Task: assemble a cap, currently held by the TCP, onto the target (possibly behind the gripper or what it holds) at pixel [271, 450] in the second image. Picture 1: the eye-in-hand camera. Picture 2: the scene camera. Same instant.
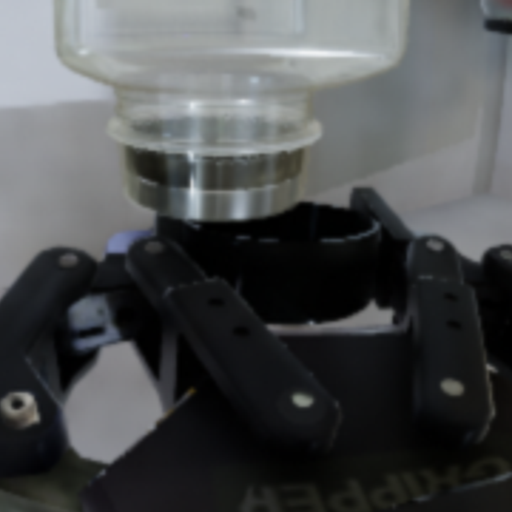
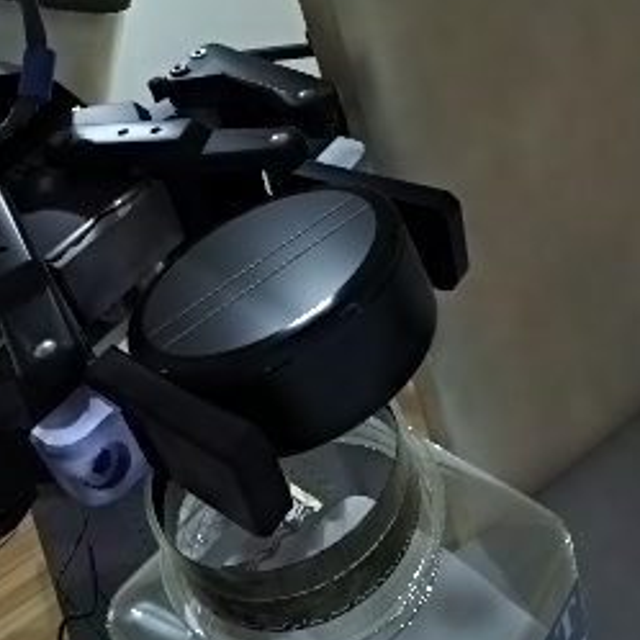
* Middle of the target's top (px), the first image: [213, 187]
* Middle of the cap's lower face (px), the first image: [280, 217]
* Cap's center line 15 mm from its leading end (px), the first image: [276, 270]
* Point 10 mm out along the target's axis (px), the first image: [212, 222]
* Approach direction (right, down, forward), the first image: [-0.02, -0.95, -0.32]
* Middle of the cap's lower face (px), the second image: [303, 348]
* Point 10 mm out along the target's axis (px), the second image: [254, 412]
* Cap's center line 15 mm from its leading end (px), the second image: [269, 288]
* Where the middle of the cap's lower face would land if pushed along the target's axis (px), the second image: [313, 375]
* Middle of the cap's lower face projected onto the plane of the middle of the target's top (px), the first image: [281, 191]

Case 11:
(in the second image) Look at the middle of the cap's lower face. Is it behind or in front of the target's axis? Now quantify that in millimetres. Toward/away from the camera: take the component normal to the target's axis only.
Behind, 13 mm

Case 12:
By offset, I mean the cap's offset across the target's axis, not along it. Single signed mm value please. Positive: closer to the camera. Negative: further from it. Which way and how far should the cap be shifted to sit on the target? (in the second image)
13

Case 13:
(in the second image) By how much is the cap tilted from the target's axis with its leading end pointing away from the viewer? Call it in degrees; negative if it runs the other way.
-7

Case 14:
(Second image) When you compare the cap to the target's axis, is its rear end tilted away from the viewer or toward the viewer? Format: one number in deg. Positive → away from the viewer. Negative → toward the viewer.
7

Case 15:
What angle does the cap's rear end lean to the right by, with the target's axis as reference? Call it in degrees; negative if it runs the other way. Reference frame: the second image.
-7

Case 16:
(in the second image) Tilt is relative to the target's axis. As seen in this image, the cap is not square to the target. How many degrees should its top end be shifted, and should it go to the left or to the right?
7 degrees, to the right

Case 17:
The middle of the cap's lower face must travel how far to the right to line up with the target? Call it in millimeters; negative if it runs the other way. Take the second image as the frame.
-13

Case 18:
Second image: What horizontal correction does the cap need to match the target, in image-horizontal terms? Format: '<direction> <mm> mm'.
left 13 mm
